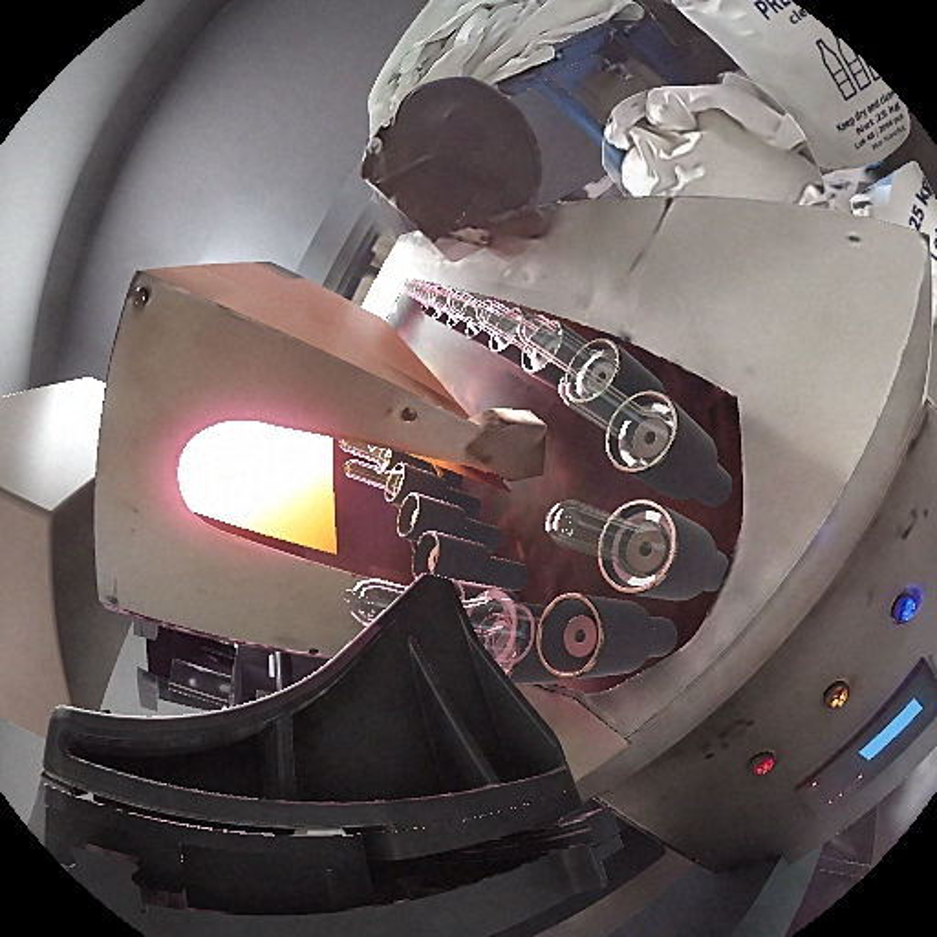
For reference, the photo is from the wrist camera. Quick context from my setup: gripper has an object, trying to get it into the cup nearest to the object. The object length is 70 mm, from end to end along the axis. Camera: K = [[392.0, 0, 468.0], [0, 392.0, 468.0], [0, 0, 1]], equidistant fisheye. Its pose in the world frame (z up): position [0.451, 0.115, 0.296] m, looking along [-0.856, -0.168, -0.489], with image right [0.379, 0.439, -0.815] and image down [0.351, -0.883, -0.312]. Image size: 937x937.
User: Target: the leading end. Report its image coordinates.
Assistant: [512, 633]
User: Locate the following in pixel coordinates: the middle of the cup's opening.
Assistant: [567, 635]
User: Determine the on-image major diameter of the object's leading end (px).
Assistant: 61
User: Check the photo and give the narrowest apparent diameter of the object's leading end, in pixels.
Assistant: 42
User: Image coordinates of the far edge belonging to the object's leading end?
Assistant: [492, 631]
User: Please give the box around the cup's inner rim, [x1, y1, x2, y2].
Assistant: [539, 598, 597, 673]
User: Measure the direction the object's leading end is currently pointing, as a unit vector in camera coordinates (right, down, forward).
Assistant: [0.79, 0.38, 0.48]
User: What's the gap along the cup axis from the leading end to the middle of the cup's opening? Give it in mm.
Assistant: 28.6 mm
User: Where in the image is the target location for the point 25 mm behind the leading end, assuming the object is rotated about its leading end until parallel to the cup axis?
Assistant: [460, 628]
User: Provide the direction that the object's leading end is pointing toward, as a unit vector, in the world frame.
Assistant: [0.03, -0.07, -1.00]
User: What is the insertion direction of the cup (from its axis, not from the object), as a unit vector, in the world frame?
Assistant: [0.00, 0.00, -1.00]
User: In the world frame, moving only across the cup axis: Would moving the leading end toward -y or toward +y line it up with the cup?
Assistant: +y
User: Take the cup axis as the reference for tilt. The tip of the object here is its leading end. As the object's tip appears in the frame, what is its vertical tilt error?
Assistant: Tip tilted down
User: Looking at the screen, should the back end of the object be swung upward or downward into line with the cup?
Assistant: downward
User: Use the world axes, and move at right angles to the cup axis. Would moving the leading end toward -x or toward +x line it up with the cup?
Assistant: +x
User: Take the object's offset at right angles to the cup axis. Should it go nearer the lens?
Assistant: Yes
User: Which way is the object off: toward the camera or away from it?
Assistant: Away from the camera, 4.2 mm.
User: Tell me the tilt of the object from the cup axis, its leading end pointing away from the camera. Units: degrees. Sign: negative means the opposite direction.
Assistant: 1
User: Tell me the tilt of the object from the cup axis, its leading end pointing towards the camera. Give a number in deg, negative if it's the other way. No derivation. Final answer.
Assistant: -1
